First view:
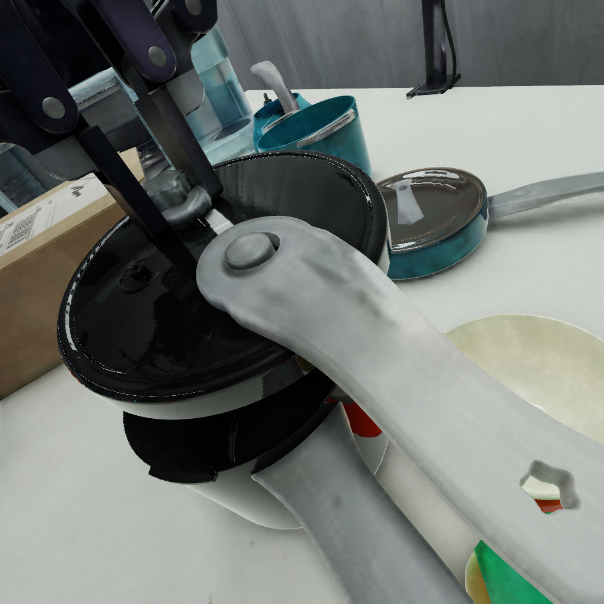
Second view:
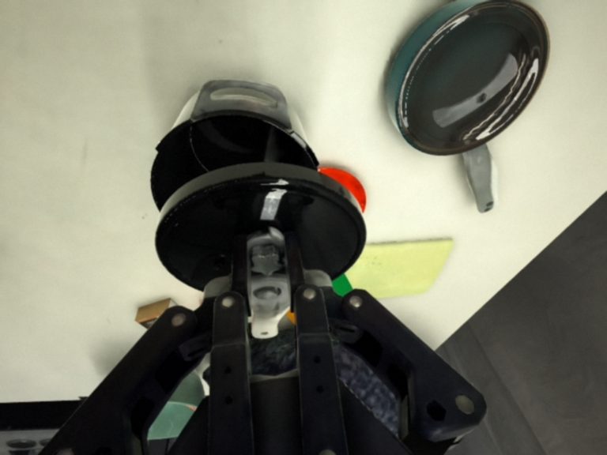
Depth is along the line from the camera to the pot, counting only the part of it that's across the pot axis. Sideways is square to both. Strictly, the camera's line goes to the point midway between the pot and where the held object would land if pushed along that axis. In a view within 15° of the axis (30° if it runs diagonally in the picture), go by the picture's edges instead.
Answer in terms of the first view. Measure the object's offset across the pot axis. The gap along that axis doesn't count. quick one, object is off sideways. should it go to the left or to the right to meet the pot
to the left
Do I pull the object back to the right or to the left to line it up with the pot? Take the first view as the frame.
left
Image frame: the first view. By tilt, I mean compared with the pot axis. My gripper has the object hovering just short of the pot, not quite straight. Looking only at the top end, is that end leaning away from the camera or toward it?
Toward the camera.
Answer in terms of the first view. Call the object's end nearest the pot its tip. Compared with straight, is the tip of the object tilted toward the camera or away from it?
The tip is tilted 9° away from the camera.
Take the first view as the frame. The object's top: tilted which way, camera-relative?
Toward the camera.
